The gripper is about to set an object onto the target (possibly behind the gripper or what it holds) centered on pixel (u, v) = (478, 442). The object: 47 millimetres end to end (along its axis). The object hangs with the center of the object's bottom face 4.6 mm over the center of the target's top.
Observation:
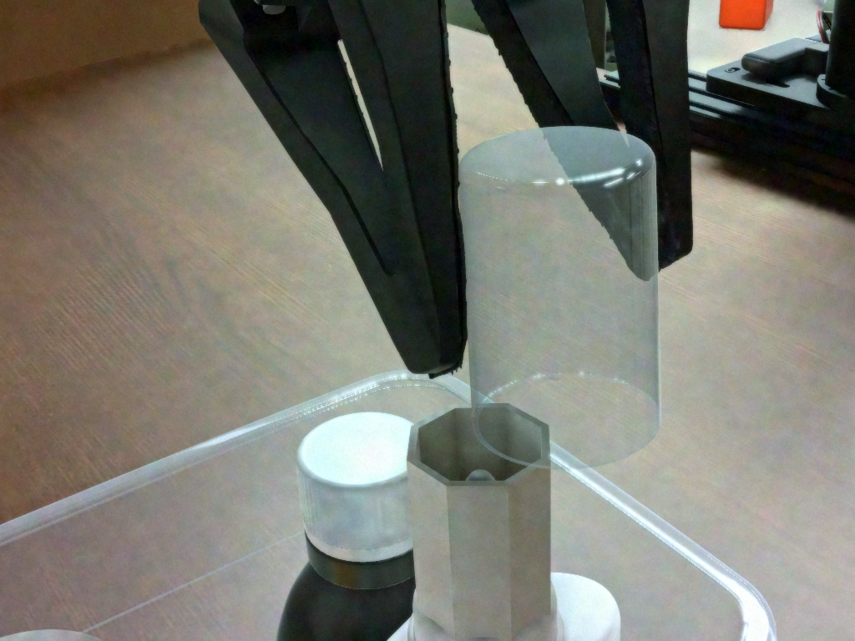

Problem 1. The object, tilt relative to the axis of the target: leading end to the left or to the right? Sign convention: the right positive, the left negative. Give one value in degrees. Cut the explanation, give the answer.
2
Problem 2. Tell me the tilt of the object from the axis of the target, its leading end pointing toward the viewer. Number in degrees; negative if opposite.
3
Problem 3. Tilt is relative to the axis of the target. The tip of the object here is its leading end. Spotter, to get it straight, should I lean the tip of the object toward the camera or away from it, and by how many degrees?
Away from the camera, 3°
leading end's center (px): [565, 417]
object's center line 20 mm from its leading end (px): [561, 311]
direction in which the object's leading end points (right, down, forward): [0.09, 0.90, 0.44]
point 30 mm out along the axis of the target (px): [473, 287]
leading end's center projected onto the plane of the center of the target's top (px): [565, 440]
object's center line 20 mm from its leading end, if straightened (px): [566, 314]
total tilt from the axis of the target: 4 deg
